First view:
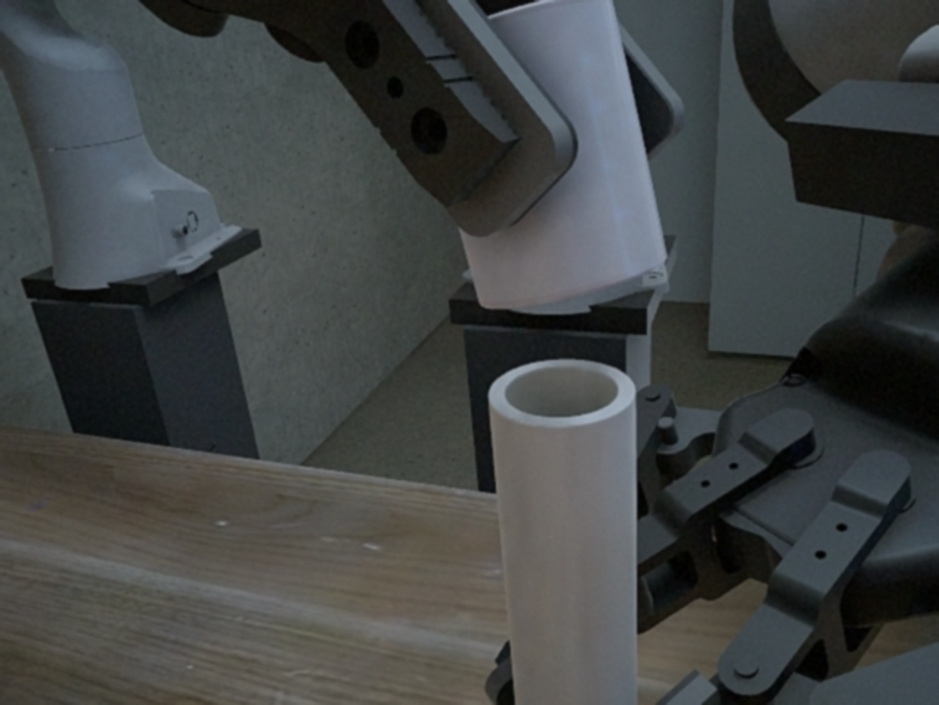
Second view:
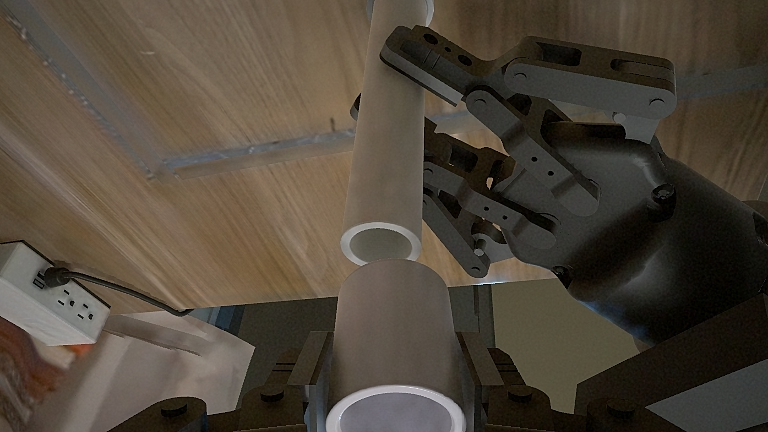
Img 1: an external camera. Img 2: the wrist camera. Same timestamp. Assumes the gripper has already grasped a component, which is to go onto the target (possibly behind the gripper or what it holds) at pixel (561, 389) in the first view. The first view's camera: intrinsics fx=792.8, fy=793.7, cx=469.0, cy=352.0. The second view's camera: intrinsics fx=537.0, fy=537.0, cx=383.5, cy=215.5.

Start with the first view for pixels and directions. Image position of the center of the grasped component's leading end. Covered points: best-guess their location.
(571, 281)
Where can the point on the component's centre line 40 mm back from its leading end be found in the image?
(516, 51)
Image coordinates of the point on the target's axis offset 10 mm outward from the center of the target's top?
(559, 339)
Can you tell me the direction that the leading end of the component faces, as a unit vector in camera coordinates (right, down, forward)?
[0.26, 0.94, 0.20]
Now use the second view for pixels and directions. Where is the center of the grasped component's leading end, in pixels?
(393, 299)
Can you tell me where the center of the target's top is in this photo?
(380, 248)
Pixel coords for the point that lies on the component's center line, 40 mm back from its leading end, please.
(395, 415)
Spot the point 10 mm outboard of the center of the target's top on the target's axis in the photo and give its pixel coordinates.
(378, 273)
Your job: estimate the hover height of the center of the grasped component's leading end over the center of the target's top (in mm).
19 mm
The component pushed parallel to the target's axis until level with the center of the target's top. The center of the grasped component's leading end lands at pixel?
(396, 248)
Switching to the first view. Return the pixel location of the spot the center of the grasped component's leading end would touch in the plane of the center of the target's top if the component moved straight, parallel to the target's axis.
(575, 377)
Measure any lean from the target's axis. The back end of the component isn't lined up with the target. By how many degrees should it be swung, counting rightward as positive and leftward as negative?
+11°
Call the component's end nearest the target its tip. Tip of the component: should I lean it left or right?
Left.
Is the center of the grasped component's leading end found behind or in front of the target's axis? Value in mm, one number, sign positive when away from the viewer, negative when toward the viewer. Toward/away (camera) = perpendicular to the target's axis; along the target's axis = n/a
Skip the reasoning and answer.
5
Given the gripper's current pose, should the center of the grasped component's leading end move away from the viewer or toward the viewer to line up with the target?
toward
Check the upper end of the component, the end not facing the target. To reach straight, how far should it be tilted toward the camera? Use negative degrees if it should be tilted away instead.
11°
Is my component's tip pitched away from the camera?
No.
